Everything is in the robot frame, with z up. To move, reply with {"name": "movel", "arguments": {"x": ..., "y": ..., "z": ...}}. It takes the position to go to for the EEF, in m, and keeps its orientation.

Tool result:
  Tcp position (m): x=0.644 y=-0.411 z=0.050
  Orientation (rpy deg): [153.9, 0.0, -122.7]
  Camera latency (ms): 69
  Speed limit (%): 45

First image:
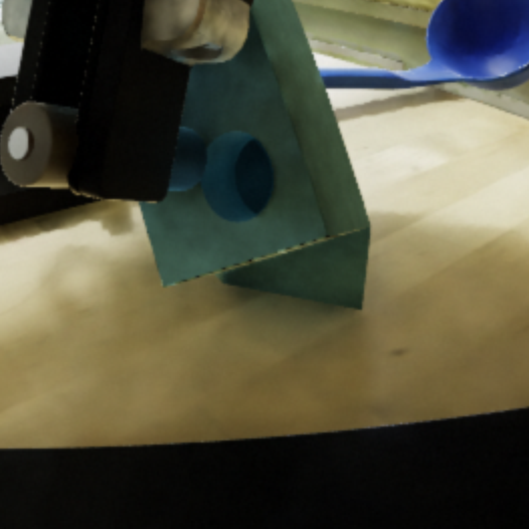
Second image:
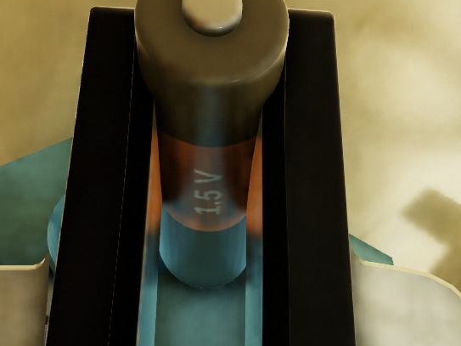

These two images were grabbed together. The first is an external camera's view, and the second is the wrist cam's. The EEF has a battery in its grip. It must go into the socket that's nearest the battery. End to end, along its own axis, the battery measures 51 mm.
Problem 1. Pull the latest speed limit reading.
45%
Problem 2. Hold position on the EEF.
{"name": "movel", "arguments": {"x": 0.644, "y": -0.411, "z": 0.050}}
